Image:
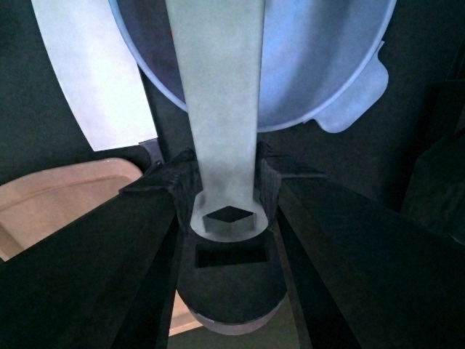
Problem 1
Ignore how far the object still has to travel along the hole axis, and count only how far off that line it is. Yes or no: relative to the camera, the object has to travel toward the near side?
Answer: Yes
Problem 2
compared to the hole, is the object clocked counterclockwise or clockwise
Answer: clockwise
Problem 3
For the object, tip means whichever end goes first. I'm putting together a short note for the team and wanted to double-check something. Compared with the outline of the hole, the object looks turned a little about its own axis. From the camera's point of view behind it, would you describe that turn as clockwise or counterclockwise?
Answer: Clockwise
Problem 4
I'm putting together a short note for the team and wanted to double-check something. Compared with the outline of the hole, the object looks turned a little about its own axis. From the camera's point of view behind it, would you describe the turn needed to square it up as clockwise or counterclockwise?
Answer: Counterclockwise
